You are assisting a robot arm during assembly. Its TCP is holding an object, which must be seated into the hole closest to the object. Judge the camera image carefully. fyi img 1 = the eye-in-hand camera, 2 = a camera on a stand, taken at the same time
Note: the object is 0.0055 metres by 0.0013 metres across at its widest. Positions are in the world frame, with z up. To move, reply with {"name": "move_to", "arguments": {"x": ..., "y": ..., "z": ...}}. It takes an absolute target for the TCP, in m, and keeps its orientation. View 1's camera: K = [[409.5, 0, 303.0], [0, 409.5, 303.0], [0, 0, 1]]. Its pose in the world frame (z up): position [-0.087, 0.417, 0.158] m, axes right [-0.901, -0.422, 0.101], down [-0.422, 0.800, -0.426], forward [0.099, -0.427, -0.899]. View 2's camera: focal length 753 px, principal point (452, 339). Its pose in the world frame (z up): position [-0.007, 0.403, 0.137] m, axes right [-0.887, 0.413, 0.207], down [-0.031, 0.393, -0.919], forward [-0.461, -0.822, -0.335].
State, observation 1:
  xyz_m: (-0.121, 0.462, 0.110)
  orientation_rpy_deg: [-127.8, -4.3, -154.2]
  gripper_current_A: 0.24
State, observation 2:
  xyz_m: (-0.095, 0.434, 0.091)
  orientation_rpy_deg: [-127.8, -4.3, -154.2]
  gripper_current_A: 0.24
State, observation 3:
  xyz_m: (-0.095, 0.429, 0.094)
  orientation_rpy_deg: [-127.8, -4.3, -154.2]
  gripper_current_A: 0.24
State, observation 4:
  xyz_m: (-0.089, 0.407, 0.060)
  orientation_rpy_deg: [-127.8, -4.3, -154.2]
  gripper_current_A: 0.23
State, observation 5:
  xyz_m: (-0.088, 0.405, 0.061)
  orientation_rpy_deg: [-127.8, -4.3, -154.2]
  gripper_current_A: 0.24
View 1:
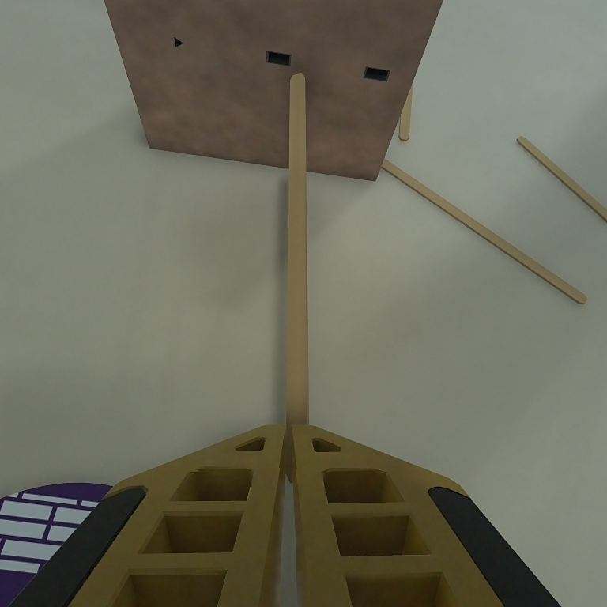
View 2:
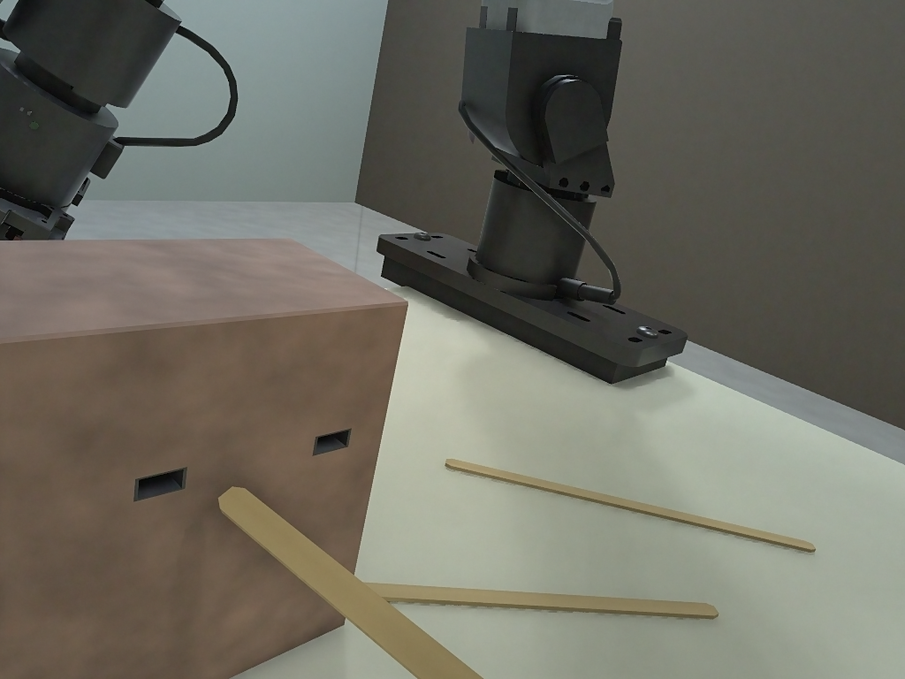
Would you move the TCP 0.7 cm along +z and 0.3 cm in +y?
{"name": "move_to", "arguments": {"x": -0.088, "y": 0.408, "z": 0.068}}
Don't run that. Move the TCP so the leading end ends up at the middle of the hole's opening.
{"name": "move_to", "arguments": {"x": -0.077, "y": 0.400, "z": 0.061}}
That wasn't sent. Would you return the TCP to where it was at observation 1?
{"name": "move_to", "arguments": {"x": -0.121, "y": 0.462, "z": 0.110}}
